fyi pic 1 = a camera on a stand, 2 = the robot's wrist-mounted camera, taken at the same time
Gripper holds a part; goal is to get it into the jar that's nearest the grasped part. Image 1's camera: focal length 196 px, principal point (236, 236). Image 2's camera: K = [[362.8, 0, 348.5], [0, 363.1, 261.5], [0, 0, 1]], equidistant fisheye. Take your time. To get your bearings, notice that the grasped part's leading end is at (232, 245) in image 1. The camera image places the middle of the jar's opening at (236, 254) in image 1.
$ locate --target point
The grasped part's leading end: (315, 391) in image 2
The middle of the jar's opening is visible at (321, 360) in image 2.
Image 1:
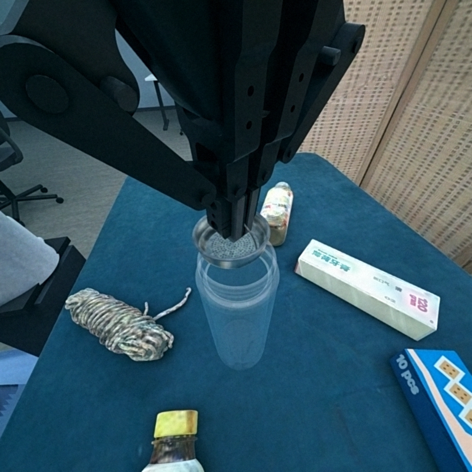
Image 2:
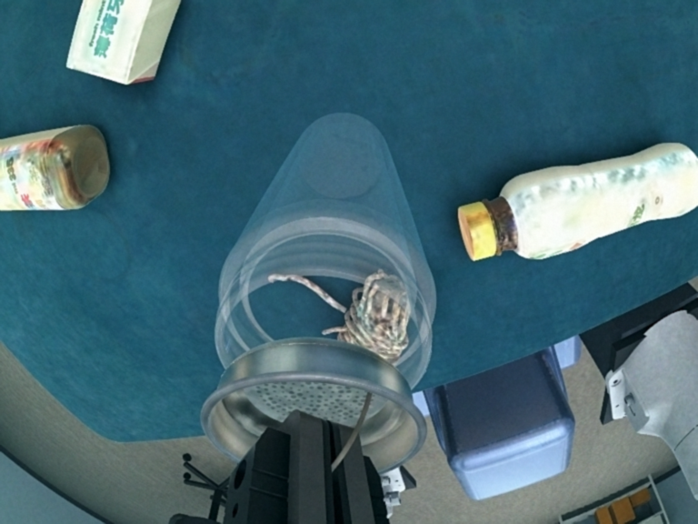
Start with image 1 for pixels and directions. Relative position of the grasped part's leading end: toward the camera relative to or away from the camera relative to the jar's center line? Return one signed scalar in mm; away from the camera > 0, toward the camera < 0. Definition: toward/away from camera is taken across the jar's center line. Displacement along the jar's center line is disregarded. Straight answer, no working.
1.8
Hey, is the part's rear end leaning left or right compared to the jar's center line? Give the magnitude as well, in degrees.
Left, 2 degrees
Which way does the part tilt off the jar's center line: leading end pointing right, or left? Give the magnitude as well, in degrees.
Right, 2 degrees
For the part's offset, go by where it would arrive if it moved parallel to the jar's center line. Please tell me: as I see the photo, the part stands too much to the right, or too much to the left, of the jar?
Too much to the left
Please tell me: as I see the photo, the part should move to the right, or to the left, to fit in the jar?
To the right
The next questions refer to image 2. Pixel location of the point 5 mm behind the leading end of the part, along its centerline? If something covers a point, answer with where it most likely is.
(314, 407)
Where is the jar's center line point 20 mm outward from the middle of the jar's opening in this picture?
(315, 424)
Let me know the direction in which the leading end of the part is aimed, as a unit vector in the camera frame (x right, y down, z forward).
[-0.01, -0.56, 0.83]
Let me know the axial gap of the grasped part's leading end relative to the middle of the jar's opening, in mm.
8.2 mm
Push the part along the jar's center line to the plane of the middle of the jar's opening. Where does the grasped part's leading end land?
(318, 367)
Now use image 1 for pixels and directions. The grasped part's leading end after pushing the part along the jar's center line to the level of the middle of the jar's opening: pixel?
(233, 252)
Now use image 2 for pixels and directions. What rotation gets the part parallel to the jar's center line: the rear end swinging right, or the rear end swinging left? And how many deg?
Left, 2 degrees
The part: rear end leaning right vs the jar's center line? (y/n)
Yes
